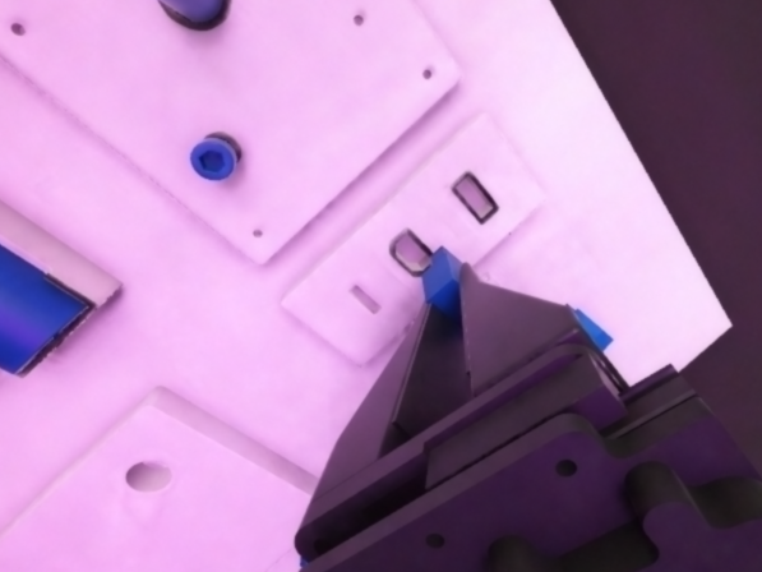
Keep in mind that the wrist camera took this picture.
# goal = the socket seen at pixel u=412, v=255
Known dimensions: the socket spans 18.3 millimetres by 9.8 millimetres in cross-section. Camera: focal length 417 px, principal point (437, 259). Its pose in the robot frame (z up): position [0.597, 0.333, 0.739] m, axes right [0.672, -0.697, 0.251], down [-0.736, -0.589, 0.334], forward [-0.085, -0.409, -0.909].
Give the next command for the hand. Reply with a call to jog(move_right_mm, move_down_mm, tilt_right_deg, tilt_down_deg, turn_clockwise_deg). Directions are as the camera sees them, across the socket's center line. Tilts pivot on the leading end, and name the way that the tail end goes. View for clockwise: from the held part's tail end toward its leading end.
jog(-8.3, 5.9, 7, -11, 6)
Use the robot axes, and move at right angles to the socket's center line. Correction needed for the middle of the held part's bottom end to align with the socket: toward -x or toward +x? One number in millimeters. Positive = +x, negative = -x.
-10.0
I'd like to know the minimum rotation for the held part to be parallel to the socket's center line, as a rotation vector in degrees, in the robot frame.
[-2, 13, 0]
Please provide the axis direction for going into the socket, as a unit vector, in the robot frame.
[0.00, 0.00, -1.00]
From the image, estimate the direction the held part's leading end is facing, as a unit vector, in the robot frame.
[0.22, 0.04, -0.97]
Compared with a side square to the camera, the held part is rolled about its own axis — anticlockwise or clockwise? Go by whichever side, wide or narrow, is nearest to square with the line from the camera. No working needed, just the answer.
Anticlockwise
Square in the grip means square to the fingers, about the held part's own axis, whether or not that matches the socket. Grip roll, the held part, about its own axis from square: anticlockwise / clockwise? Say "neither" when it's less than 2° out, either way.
Anticlockwise
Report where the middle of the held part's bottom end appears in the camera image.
(449, 265)
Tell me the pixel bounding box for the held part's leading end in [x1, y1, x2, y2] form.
[430, 246, 471, 280]
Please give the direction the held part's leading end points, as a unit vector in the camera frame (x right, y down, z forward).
[-0.12, -0.51, 0.85]
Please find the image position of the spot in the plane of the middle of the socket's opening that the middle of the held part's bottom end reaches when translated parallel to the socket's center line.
(430, 241)
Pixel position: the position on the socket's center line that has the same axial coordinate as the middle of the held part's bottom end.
(428, 281)
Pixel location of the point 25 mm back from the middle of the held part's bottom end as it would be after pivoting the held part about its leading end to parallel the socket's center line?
(471, 292)
